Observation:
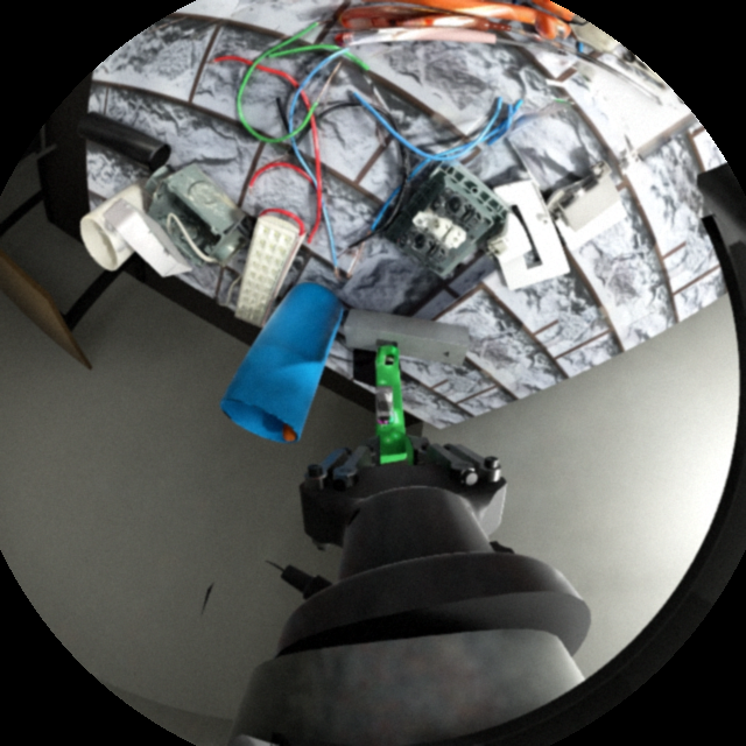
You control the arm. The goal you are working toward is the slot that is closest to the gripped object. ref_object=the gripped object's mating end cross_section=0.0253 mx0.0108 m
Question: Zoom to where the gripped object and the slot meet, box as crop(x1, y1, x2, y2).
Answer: crop(350, 310, 470, 430)
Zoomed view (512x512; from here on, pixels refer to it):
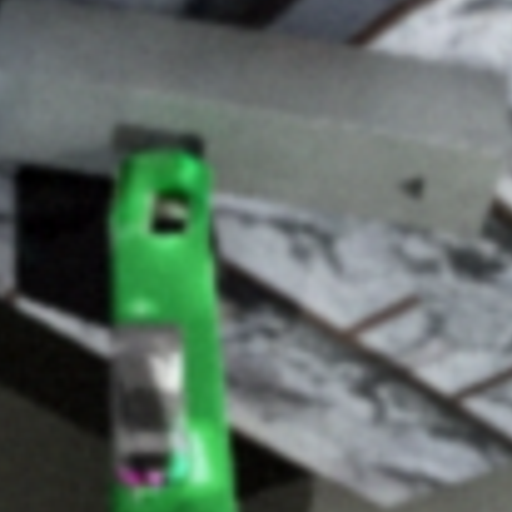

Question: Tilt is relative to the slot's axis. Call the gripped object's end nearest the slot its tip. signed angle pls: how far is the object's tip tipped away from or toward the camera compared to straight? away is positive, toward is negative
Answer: +16°

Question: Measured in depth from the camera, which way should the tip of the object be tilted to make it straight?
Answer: Toward the camera

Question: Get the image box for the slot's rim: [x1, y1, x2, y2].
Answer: [107, 121, 204, 165]

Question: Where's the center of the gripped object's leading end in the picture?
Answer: (162, 164)

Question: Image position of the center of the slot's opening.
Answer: (155, 143)

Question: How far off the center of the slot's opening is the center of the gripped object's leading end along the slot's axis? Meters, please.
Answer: 0.0045 m

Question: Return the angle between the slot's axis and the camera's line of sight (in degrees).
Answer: 50°

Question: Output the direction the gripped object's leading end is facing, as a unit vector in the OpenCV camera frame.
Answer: [0.03, -0.64, 0.77]

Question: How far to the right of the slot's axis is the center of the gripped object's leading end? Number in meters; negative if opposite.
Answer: 0.0032

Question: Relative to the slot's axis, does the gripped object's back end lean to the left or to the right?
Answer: Right

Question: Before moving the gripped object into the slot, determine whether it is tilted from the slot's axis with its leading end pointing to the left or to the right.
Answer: Left

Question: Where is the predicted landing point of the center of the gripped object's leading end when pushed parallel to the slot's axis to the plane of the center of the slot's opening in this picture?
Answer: (165, 151)
